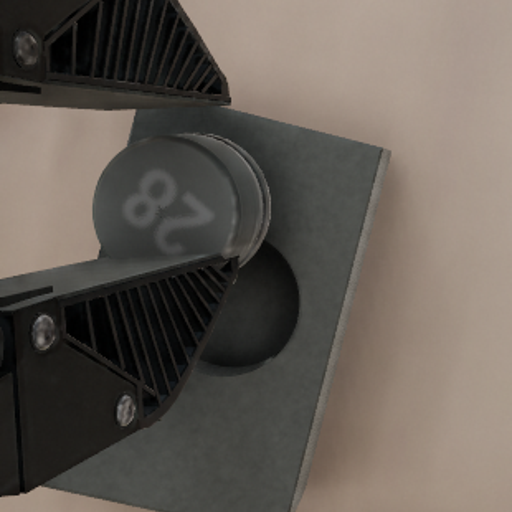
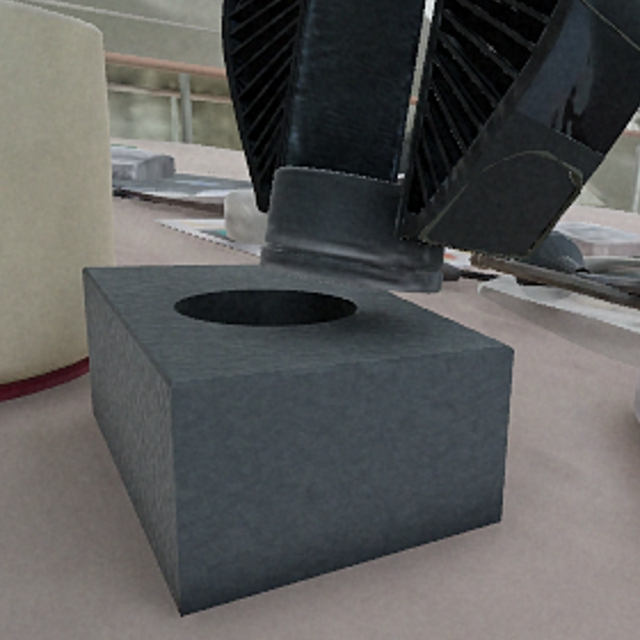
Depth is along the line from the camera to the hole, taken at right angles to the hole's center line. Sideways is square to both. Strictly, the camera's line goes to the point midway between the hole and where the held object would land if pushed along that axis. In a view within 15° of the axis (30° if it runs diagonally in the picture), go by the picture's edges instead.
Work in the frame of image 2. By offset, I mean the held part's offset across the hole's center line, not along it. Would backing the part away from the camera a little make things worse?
No
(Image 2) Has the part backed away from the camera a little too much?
No
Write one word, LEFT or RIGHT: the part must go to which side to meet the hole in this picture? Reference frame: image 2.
LEFT
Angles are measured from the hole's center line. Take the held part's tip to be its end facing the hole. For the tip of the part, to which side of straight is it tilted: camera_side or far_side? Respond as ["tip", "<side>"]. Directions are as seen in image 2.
["tip", "camera_side"]
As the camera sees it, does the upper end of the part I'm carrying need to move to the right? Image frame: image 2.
No
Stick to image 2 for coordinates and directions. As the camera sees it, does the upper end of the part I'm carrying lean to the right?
Yes
